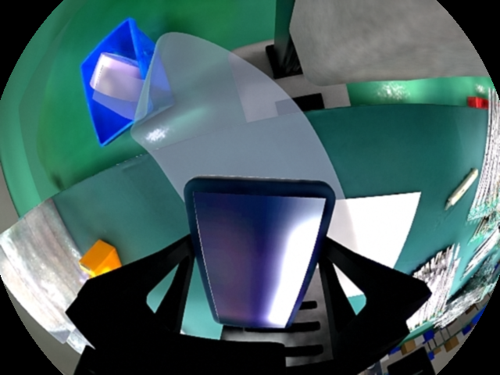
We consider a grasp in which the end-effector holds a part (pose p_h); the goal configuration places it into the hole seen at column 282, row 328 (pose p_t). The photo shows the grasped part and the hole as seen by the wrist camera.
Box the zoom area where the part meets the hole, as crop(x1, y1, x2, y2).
crop(170, 145, 400, 375)
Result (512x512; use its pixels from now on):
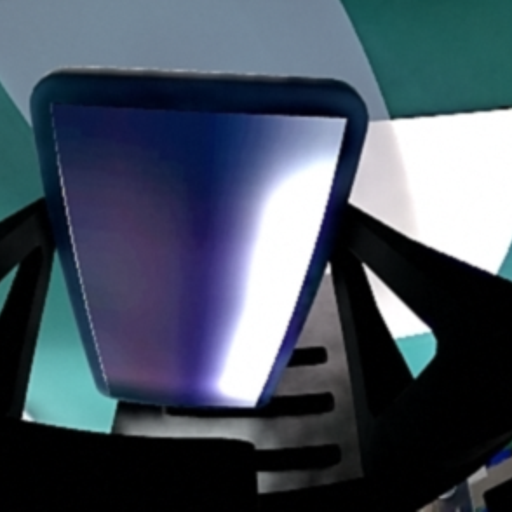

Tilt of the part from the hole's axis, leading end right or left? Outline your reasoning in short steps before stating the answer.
Leading end at x=182, y=401
50 mm back along its center line: x=185, y=355
If it were straight, that would be at x=174, y=353
The difference has a component of 10.8 px right
At about 2.5 px/mm, that's 10.8 / 2.5 = 4.3 mm
Its tail end leans asin(4.3 / 50) = 5° that way, so its leading end points left
Final answer: Left

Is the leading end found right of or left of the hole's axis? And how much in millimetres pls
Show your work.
Leading end at x=182, y=401, hole at x=249, y=407
Gap along the axis ≈ 4.0 mm
Pushed straight in, it lands at x=182, y=404
Its miss has a component of 66.2 px left
Scale that way ≈ 2.04 px/mm
Offset = 66.2 / 2.04 = 32.5 mm
Final answer: 32.5 mm left

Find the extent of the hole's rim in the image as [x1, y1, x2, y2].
[162, 393, 335, 418]

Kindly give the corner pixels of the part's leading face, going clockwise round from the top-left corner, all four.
x=110, y=386, x=256, y=397, x=256, y=410, x=107, y=399

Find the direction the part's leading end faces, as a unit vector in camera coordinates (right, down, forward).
[-0.01, 0.91, 0.40]
